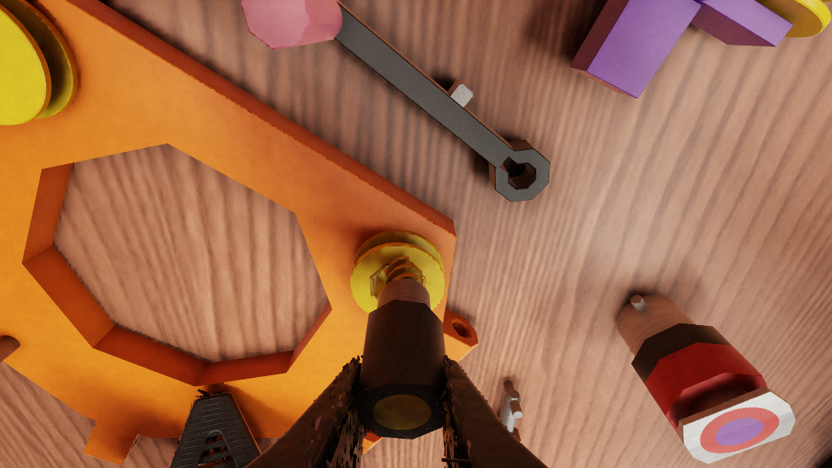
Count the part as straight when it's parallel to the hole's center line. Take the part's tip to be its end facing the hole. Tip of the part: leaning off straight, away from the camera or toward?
Toward

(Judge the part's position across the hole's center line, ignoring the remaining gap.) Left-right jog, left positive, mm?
2 mm

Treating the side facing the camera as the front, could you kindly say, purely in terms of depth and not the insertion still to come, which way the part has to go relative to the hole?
Toward the back

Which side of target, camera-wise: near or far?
Near.
